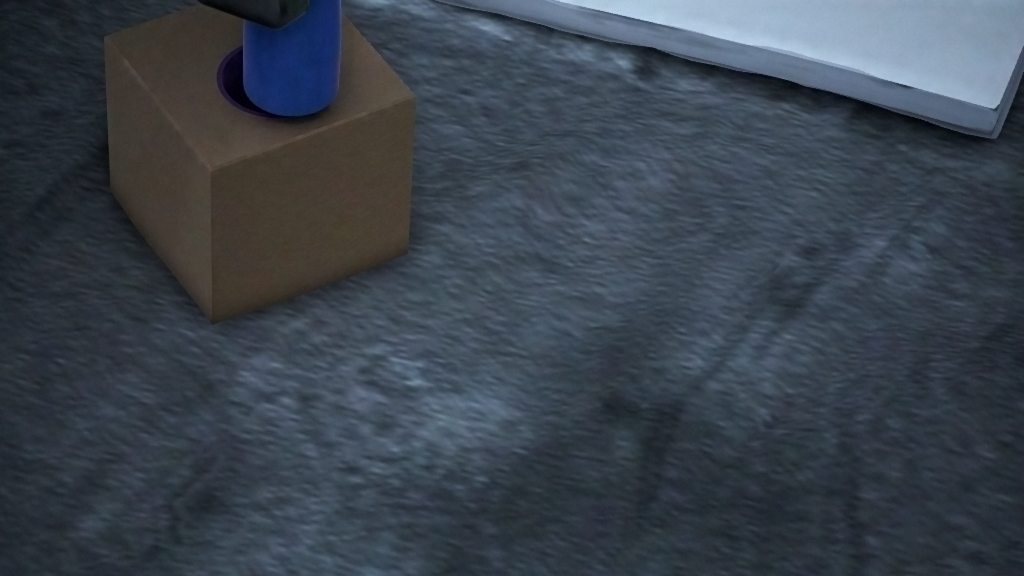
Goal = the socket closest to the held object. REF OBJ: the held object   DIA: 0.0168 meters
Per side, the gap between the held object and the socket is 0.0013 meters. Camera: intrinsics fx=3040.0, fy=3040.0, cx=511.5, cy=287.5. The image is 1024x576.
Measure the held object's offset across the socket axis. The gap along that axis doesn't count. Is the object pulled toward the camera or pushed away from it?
pulled

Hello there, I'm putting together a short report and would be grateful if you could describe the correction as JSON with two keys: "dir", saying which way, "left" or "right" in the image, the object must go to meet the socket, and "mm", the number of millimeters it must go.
{"dir": "left", "mm": 2.4}

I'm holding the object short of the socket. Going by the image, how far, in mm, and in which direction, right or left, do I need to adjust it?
2.4 mm, left
